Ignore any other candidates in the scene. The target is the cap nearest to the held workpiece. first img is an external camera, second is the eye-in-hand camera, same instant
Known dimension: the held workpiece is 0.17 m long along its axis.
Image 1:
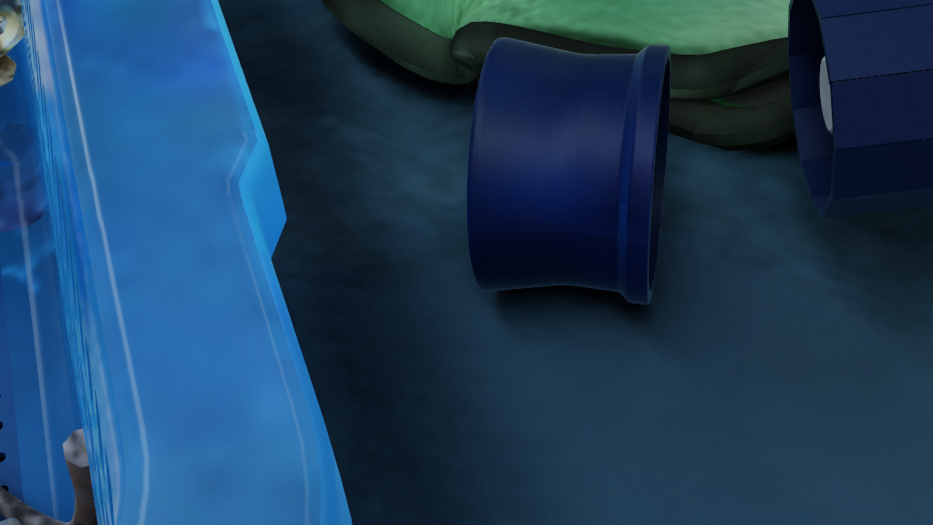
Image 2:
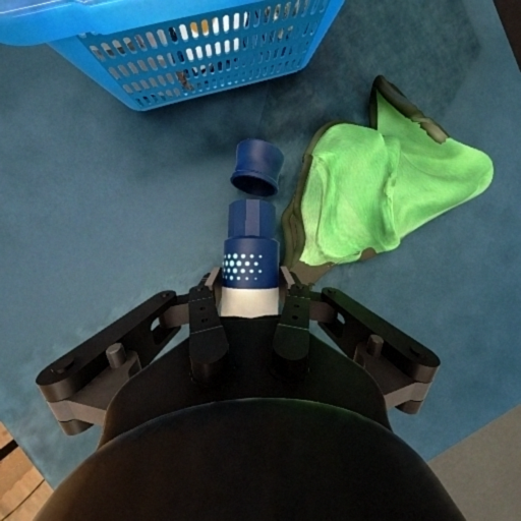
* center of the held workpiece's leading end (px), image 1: (808, 97)
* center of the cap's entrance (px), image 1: (659, 176)
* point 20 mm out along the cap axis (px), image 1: (770, 183)
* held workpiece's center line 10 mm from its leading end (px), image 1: (868, 90)
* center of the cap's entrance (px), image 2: (254, 187)
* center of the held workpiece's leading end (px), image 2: (252, 207)
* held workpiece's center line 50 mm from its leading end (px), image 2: (250, 264)
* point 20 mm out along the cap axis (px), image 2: (249, 207)
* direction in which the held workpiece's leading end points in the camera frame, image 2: [0.02, -1.00, 0.04]
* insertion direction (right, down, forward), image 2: [0.22, -0.98, -0.02]
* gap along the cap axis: 25 mm
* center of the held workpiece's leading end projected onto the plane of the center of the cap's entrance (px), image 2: (258, 180)
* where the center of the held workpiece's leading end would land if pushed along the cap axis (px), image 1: (663, 89)
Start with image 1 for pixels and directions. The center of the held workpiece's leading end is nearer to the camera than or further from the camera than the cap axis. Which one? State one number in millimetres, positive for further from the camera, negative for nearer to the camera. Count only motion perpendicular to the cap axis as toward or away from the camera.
-9
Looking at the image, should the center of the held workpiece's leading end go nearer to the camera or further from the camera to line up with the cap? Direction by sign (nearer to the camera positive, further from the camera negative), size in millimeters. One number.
-9
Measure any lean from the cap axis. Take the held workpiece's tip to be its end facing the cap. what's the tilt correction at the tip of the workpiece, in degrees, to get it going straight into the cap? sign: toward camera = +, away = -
-5.7°
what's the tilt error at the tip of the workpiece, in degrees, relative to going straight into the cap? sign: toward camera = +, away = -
+5.7°
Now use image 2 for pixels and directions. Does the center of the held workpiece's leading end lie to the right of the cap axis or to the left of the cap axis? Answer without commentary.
right
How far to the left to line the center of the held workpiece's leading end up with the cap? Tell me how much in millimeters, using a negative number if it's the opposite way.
+2
